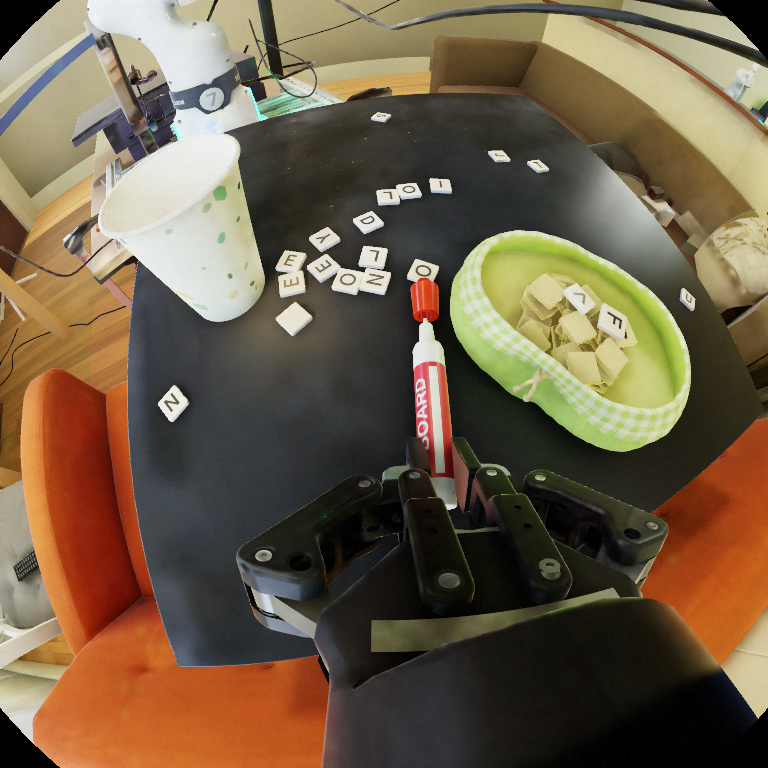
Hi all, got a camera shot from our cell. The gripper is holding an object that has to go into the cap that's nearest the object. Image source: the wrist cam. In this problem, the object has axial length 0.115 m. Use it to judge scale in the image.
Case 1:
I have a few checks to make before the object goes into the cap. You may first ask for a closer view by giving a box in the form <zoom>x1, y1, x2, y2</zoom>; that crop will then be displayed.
<zoom>360, 300, 460, 400</zoom>
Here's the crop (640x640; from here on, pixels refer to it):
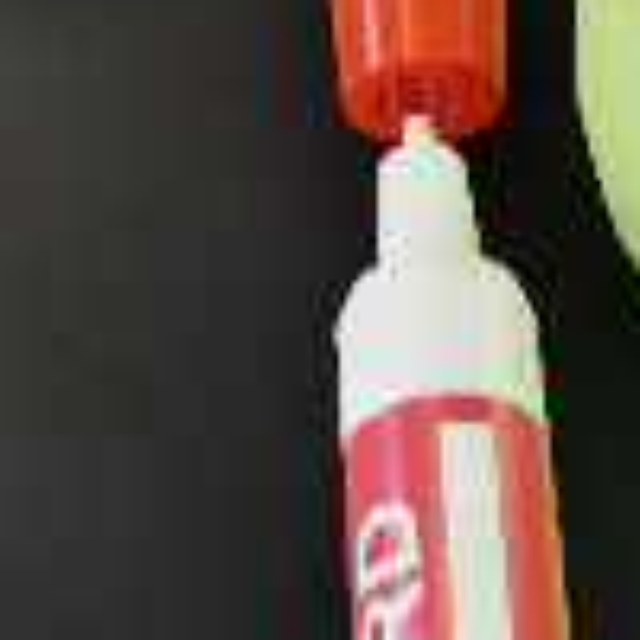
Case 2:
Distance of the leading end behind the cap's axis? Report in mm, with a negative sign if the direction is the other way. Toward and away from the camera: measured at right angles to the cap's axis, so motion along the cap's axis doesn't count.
-4.5
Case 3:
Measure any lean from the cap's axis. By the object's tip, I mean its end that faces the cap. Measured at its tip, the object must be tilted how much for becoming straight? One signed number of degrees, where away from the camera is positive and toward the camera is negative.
-10°
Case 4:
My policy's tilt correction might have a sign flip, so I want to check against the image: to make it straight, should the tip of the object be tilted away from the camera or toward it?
The tip should be tilted toward the camera.
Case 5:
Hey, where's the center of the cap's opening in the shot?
(424, 103)
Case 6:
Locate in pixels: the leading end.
(417, 119)
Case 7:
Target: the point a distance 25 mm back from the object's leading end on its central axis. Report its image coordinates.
(435, 327)
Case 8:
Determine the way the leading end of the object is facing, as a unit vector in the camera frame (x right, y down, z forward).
[0.00, -0.86, 0.51]
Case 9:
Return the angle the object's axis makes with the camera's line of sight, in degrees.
49
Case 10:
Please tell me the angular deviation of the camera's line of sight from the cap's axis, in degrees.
58
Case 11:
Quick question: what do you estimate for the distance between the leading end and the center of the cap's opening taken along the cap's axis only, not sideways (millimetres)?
4.6
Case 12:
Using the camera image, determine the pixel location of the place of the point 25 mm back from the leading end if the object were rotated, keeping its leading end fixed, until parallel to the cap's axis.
(430, 351)
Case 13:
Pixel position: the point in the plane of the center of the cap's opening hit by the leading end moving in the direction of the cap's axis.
(414, 80)
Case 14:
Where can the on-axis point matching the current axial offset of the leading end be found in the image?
(426, 142)
